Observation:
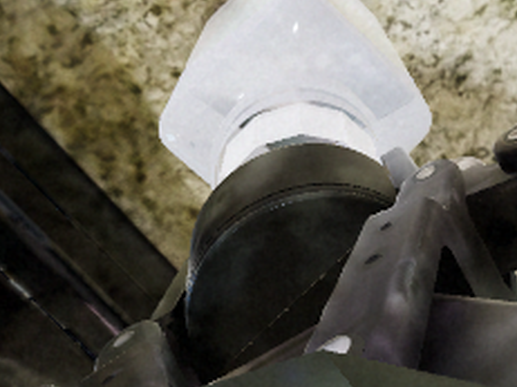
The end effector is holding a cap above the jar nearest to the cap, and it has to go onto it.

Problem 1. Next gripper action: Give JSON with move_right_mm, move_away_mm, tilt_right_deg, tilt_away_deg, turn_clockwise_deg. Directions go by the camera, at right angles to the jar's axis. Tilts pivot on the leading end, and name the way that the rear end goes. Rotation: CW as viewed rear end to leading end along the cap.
{"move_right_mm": -0.2, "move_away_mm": 0.4, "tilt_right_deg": -5, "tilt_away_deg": -3, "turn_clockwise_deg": 0}
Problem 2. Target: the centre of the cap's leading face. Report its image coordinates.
(304, 239)
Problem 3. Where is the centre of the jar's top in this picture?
(302, 210)
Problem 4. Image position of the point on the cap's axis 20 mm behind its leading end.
(316, 304)
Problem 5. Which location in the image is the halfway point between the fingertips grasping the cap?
(312, 230)
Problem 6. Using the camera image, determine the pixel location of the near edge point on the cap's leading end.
(300, 141)
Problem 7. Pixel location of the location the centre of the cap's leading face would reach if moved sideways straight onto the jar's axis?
(303, 241)
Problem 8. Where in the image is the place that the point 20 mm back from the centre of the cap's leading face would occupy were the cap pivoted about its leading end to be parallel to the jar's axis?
(307, 301)
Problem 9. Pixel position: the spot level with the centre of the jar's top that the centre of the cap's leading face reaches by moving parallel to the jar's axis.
(303, 209)
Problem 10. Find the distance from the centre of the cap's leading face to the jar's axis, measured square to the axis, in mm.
0.5 mm
